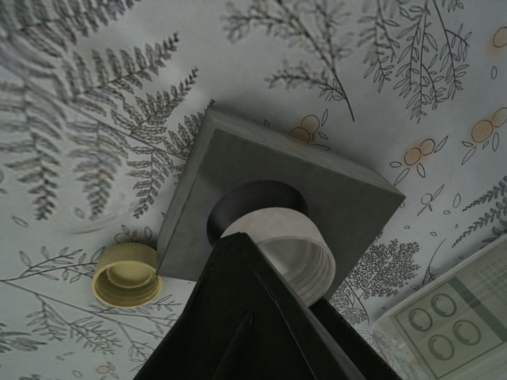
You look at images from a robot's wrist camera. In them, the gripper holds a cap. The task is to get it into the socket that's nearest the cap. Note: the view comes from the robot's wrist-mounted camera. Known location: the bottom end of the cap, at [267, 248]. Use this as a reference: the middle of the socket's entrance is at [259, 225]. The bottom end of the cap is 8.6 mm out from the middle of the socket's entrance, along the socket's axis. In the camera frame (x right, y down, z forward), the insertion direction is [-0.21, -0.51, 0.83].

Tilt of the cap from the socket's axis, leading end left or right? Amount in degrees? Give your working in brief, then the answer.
Leading end at [267, 248]
10 mm back along its center line: [273, 267]
If it were straight, that would be at [274, 267]
The difference has a component of 0.8 px left
At about 2.85 px/mm, that's 0.8 / 2.85 = 0.3 mm
Its tail end leans asin(0.3 / 10) = 2° that way, so its leading end points right
So: 2 degrees right

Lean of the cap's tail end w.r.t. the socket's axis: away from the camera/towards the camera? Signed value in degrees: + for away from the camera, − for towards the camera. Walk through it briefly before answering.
If it were straight, the cap would be seen about 44° from end-on
It's seen about 45° from end-on
Its tail end leans 45 - 44 = 1° away from the camera, so its leading end points towards the camera
So: 1

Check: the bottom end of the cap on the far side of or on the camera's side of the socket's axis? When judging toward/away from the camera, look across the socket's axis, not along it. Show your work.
Leading end at [267, 248], socket at [259, 225]
Gap along the axis ≈ 8.6 mm
Pushed straight in, it lands at [262, 234]
Its miss has a component of 9.3 px away from the camera
Scale that way ≈ 1.93 px/mm
Offset = 9.3 / 1.93 = 4.8 mm
So: far side

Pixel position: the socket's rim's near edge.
[243, 183]

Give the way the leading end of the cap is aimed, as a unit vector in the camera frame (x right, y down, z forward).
[-0.18, -0.53, 0.83]
